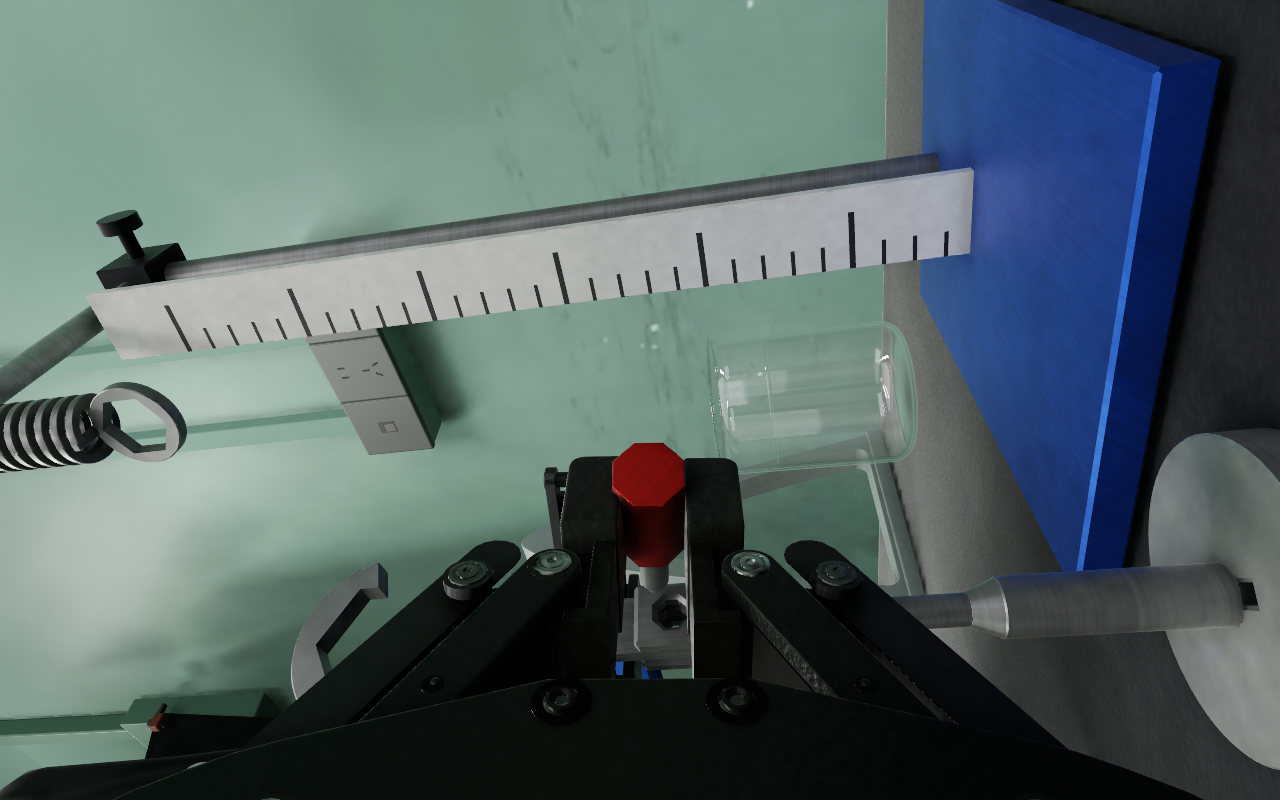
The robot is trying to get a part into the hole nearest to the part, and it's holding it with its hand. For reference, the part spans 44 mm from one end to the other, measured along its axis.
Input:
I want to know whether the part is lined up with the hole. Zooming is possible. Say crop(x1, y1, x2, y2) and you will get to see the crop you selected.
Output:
crop(570, 460, 750, 640)
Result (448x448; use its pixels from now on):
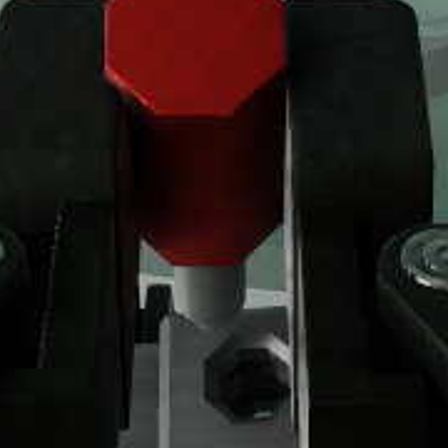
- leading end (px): [212, 314]
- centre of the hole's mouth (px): [251, 377]
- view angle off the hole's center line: 25 degrees
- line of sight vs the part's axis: 20 degrees
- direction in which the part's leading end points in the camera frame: [0.04, 0.55, 0.84]
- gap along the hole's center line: 3.3 mm
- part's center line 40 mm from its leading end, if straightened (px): [116, 6]
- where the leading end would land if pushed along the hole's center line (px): [218, 334]
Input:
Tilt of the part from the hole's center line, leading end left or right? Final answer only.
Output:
left
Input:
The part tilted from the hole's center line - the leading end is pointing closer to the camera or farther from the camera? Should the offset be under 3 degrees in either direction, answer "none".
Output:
farther
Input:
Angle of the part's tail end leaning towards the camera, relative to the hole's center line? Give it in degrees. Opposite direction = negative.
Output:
7
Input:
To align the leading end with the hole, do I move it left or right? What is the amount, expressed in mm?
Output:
right, 1.4 mm
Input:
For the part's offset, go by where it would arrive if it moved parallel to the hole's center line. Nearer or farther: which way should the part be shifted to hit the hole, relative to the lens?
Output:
Nearer
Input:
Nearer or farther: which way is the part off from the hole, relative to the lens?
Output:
Farther
